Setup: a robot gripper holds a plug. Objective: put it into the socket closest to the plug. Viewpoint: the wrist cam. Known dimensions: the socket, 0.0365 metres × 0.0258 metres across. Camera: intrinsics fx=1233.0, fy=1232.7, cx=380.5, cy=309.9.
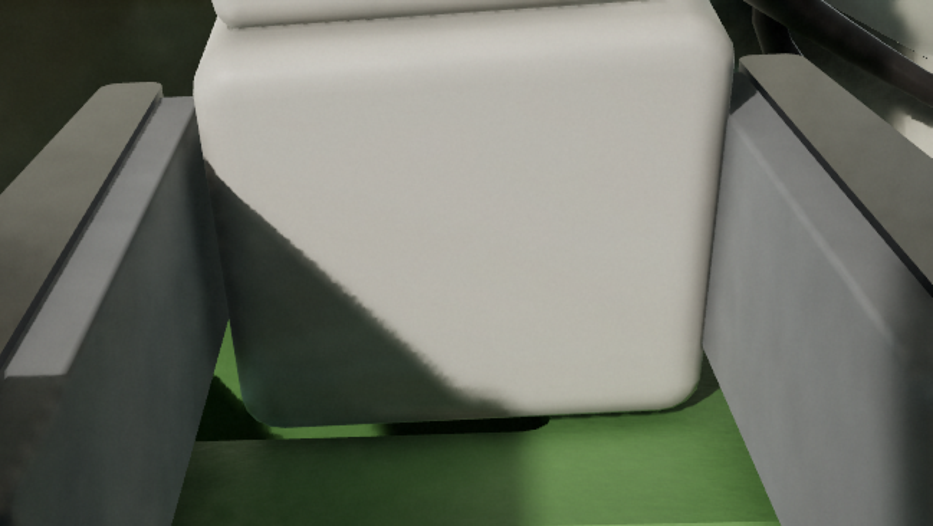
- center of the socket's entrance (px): [329, 366]
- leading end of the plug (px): [466, 339]
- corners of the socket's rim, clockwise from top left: [159, 318], [547, 301], [553, 430], [66, 445]
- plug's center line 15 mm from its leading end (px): [457, 172]
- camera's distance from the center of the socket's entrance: 10.3 cm
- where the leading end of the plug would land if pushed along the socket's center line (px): [468, 369]

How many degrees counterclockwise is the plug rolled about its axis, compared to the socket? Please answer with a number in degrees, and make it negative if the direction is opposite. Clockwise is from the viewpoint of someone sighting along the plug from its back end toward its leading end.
+4

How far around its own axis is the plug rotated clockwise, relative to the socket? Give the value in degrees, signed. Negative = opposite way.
-4

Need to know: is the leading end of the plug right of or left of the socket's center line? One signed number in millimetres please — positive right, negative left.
+11

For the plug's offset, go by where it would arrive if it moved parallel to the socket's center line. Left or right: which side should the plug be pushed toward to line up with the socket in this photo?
left

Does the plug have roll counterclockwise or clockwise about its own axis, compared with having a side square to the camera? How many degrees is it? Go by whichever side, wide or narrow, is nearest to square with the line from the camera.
0°

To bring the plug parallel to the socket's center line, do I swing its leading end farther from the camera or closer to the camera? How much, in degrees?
13° closer

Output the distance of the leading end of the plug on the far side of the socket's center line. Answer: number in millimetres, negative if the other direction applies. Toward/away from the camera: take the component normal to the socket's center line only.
-3

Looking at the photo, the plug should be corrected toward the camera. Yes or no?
No
